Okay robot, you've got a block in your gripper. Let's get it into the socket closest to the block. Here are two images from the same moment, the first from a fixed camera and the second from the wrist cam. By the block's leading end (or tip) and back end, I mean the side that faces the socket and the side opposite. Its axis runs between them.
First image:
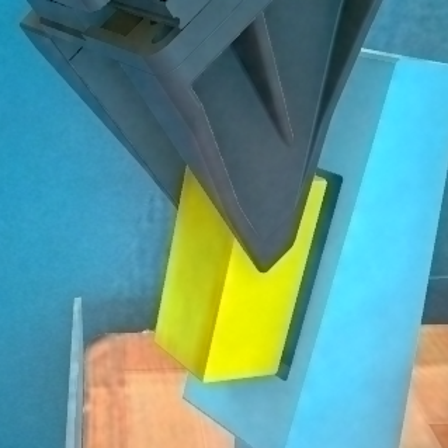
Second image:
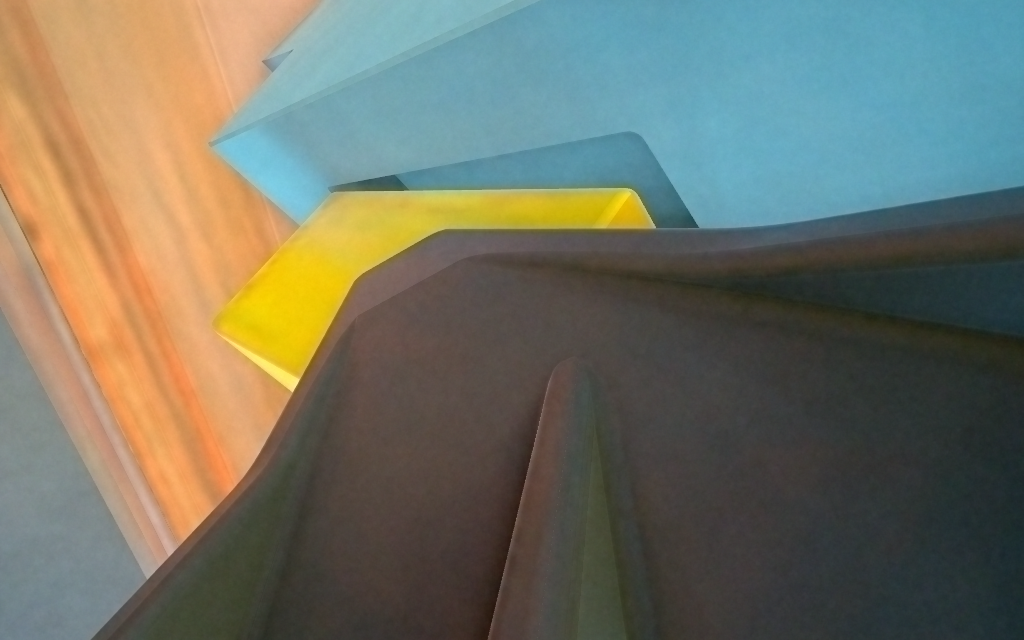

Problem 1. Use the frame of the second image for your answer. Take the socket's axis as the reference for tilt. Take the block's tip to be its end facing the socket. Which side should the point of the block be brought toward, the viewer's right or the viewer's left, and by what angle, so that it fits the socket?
The viewer's left, 5°
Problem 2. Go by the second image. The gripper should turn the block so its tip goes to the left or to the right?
So the tip goes to the left.
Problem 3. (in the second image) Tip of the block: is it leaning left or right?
Right.
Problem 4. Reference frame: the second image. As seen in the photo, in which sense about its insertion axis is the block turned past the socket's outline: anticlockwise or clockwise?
clockwise
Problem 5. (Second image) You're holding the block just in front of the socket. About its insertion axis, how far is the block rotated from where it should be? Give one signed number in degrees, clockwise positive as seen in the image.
+2°
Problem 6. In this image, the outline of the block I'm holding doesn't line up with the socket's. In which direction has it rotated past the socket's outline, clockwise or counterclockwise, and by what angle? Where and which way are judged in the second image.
Clockwise, 2°.
